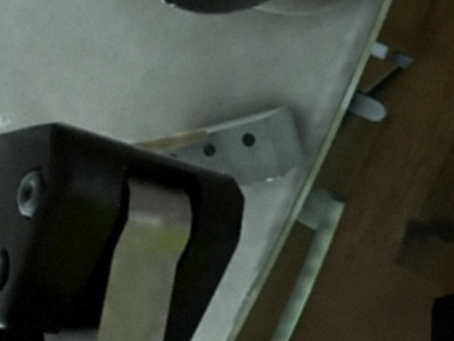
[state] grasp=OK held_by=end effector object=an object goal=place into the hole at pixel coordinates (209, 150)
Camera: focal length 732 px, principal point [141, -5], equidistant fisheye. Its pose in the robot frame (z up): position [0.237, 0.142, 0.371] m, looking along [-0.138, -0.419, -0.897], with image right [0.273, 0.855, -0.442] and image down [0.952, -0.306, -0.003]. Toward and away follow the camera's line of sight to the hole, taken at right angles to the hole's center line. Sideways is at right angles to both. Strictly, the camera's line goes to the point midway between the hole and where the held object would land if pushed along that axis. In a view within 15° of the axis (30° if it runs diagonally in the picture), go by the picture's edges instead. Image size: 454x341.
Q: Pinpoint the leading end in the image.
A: [203, 134]
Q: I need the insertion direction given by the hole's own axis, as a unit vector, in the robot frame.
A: [0.00, 0.00, -1.00]
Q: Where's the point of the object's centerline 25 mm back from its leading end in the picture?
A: [186, 138]
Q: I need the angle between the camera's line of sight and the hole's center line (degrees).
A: 23.8
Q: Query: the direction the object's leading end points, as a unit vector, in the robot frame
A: [0.08, -0.06, -0.99]
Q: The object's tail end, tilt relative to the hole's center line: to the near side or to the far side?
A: Near side
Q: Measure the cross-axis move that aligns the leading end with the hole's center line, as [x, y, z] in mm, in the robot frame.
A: [8.3, 0.2, 0.0]
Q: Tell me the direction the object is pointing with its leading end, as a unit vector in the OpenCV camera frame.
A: [0.41, 0.10, 0.91]
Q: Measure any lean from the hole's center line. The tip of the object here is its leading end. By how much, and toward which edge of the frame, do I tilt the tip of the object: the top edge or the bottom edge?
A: 4.0° toward the top edge
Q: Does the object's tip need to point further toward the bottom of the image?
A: No
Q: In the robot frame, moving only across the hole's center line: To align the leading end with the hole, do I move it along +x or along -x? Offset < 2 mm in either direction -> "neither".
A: +x
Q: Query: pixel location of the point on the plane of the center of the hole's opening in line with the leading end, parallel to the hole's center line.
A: [204, 134]
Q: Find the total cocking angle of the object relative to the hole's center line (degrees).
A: 6.1
